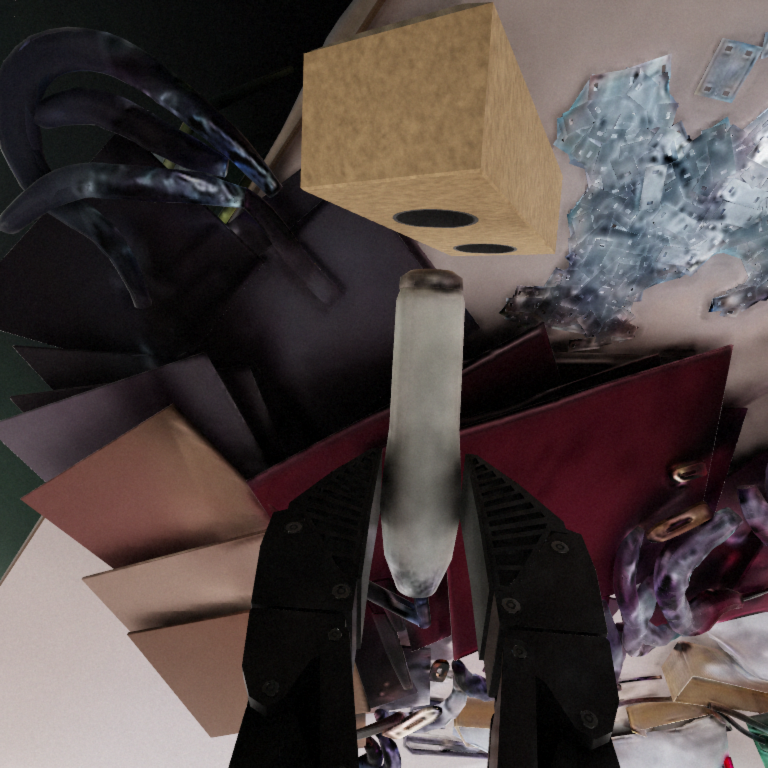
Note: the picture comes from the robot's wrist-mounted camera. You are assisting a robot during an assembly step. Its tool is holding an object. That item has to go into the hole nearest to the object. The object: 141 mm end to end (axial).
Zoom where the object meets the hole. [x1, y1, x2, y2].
[310, 160, 680, 530]
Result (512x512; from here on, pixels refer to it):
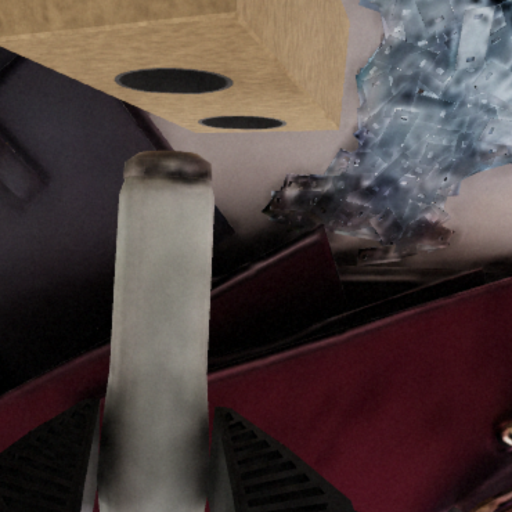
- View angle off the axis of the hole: 78°
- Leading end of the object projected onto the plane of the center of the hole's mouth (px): (173, 76)
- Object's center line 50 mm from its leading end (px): (159, 341)
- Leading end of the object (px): (168, 154)
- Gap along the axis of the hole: 19.8 mm
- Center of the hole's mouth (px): (173, 82)
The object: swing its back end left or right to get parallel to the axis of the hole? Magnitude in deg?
Left, 1°
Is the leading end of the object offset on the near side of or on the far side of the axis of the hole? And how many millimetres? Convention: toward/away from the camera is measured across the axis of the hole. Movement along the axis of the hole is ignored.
Near side, 6.6 mm
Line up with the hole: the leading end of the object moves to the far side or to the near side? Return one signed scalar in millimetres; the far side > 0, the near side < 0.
6.6
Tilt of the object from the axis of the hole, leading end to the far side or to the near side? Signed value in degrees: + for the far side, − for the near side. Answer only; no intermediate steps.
1
